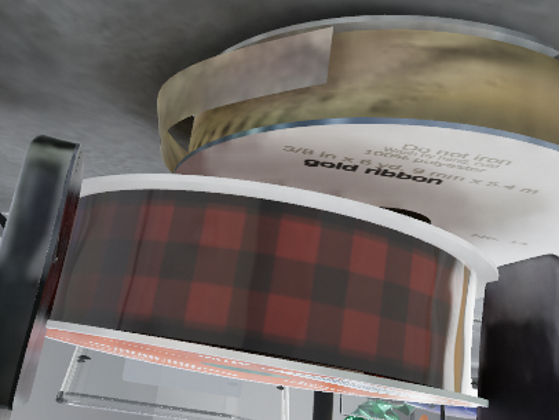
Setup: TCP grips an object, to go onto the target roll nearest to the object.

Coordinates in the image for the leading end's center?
[266, 256]
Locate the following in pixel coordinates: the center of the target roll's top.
[323, 212]
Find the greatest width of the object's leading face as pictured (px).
459
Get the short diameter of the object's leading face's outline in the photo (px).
108
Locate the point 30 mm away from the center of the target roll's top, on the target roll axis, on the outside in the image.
[308, 345]
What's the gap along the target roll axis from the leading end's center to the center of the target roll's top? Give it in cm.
1.10 cm
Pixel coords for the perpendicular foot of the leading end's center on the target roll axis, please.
[318, 259]
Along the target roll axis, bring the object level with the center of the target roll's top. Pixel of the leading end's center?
[272, 211]
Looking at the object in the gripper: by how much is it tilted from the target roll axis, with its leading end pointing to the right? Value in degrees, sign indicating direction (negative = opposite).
1
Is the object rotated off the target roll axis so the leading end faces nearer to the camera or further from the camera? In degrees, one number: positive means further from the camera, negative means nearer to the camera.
0
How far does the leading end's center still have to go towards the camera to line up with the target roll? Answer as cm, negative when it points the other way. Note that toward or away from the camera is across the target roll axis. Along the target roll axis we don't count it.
0.38
